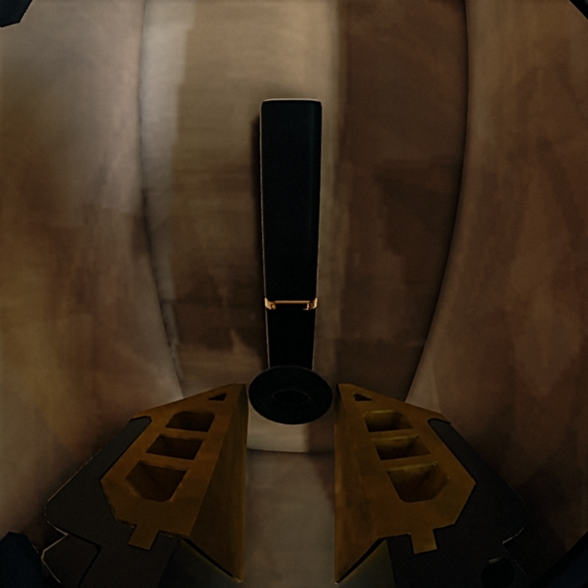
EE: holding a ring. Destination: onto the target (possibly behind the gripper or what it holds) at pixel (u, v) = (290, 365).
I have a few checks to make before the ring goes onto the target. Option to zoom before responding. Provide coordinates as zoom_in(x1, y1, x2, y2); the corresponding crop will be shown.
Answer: zoom_in(150, 260, 410, 520)
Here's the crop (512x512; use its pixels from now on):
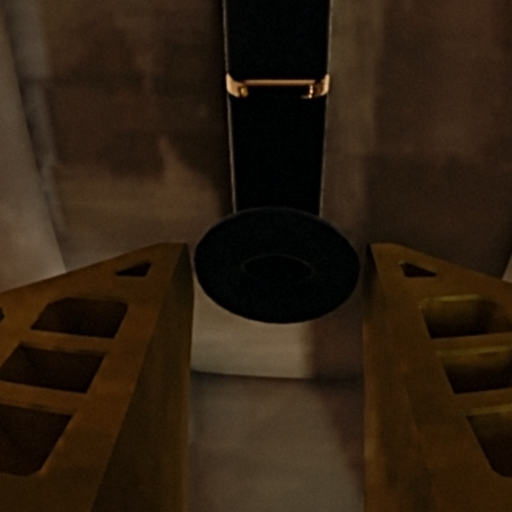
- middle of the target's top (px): (277, 206)
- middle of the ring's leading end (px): (277, 254)
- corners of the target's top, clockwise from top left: (229, 82), (325, 83), (313, 296), (240, 295)
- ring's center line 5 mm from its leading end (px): (277, 279)
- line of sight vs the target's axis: 42 degrees
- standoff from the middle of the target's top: 4 mm
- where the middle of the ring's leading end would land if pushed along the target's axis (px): (278, 236)
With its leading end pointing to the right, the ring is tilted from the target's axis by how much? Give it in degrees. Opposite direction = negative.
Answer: 0
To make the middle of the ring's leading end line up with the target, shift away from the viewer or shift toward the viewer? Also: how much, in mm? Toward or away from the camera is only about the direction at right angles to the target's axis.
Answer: 7 mm toward
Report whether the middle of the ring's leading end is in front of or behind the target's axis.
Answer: behind
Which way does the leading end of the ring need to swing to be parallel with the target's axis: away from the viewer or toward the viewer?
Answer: away
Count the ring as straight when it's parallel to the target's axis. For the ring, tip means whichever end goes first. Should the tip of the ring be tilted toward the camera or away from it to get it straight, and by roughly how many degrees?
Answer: Away from the camera, 5°
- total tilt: 5 degrees
